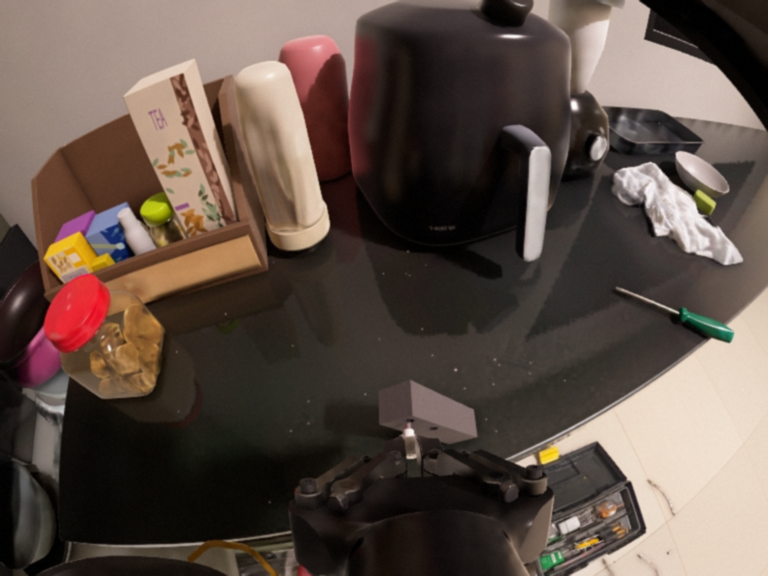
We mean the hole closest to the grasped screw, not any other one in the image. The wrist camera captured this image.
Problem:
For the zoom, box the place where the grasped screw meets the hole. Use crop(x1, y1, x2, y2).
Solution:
crop(350, 390, 450, 490)
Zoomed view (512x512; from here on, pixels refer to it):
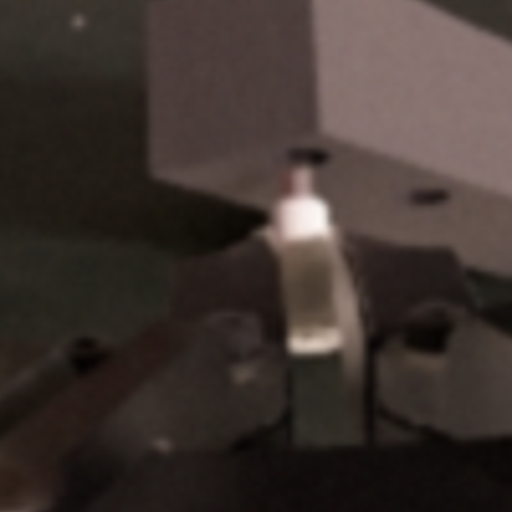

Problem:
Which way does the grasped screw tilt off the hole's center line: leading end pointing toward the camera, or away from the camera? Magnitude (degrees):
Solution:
7° away

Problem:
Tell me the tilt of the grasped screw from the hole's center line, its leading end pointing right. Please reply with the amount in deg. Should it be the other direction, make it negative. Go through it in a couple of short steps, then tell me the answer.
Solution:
Leading end at (296, 171)
20 mm back along its center line: (304, 315)
If it were straight, that would be at (304, 320)
The difference has a component of 1.1 px right
At about 8.13 px/mm, that's 1.1 / 8.13 = 0.1 mm
Its rear end leans asin(0.1 / 20) = 0° that way
=> 0

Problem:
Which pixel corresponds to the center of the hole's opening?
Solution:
(298, 159)

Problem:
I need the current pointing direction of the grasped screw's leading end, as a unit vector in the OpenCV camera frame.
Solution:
[-0.02, -0.70, 0.72]

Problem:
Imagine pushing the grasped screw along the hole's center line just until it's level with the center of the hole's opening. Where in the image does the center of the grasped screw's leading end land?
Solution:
(295, 159)
